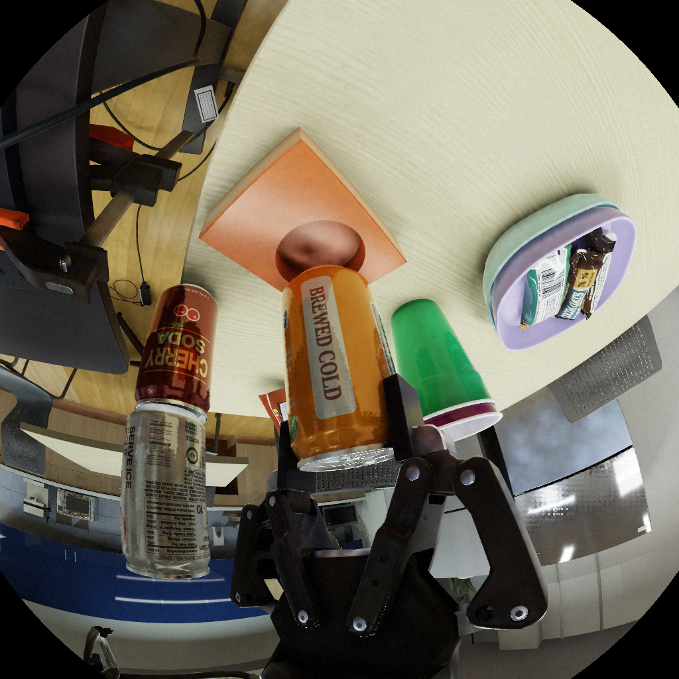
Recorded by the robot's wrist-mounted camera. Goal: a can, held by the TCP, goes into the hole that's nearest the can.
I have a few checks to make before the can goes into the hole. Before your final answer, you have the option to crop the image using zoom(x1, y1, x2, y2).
zoom(160, 190, 500, 530)
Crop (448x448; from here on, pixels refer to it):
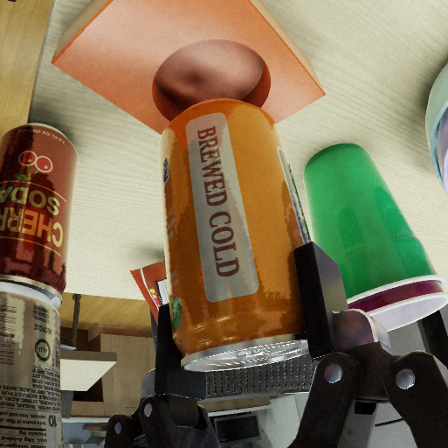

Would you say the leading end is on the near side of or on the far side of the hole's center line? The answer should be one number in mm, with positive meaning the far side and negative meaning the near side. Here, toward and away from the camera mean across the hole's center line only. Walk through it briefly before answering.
Leading end at (217, 132), hole at (212, 89)
Gap along the axis ≈ 16.4 mm
Pushed straight in, it lands at (213, 110)
Its miss has a component of 20.1 px to the far side
Scale that way ≈ 1.48 px/mm
Offset = 20.1 / 1.48 = 13.6 mm
Answer: 13.6

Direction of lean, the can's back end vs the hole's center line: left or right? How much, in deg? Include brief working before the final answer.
Leading end at (217, 132)
50 mm back along its center line: (233, 222)
If it were straight, that would be at (231, 221)
The difference has a component of 1.6 px right
At about 2.44 px/mm, that's 1.6 / 2.44 = 0.7 mm
Its back end leans asin(0.7 / 50) = 1° that way, so its leading end points left
Answer: right, 1 deg

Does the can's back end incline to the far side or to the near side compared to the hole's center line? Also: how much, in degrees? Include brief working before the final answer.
If it were straight, the can would be seen about 47° from end-on
It's seen about 48° from end-on
Its back end leans 48 - 47 = 1° to the far side, so its leading end points to the near side
Answer: far side, 1 deg

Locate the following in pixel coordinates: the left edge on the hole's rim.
(153, 100)

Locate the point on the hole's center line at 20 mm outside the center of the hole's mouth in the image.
(216, 117)

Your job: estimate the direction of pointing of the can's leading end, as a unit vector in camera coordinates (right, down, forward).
[-0.16, -0.84, 0.53]

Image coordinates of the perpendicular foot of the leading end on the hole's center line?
(215, 112)
